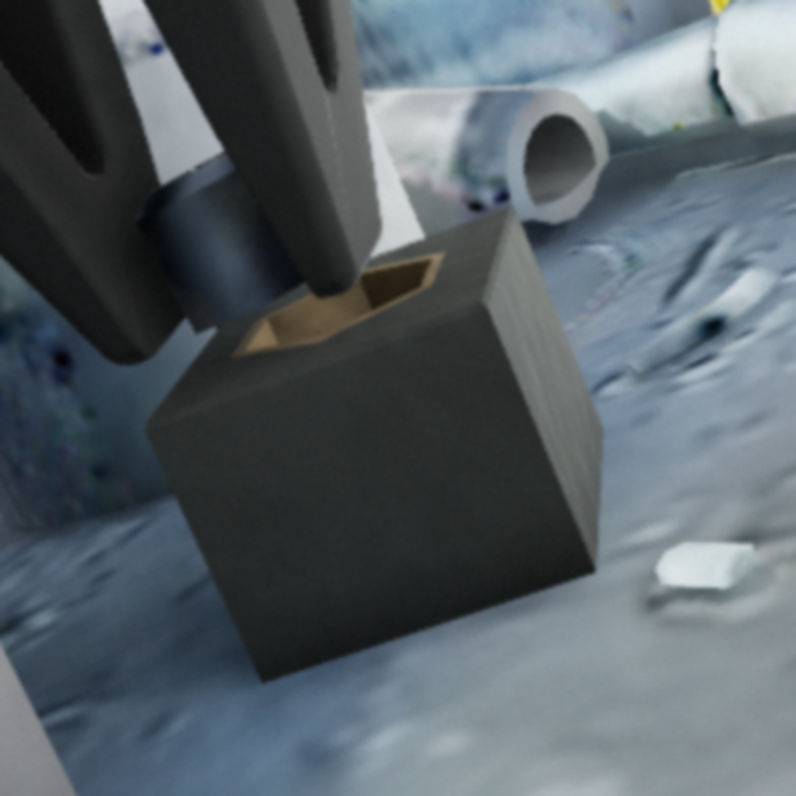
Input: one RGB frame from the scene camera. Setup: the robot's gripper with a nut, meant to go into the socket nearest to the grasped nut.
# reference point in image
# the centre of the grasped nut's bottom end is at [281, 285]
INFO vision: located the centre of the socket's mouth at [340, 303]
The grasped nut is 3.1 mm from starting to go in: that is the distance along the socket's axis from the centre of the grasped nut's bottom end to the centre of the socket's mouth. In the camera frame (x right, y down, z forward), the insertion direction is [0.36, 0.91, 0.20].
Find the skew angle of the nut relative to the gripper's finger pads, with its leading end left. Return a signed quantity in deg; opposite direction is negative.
-7.2
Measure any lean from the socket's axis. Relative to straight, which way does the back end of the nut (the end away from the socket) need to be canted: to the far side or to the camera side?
Camera side
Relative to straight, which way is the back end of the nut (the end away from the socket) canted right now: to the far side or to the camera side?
Far side
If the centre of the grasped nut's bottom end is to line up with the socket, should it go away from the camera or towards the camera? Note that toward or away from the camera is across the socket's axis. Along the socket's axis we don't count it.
Towards
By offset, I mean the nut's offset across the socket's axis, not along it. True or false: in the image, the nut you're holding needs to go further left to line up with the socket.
False
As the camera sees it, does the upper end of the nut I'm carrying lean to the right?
No
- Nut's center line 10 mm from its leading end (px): [225, 184]
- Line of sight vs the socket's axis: 77.9°
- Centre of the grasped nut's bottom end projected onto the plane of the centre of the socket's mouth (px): [295, 317]
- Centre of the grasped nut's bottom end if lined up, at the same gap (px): [326, 271]
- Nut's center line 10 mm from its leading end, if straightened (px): [235, 180]
